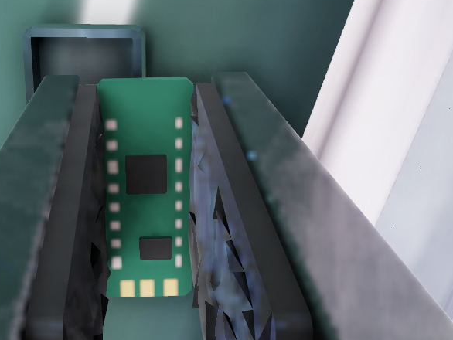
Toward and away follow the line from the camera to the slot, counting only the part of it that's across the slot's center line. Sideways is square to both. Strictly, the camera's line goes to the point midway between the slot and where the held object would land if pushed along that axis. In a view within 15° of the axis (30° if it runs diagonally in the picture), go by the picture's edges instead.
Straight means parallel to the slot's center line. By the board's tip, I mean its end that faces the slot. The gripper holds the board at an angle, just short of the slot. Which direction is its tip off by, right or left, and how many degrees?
Left, 10 degrees
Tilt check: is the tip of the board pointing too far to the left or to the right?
left
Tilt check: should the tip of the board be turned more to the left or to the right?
right
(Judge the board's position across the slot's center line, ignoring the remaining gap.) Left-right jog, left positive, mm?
8.9 mm
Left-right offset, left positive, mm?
-8.9 mm
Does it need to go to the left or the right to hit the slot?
left
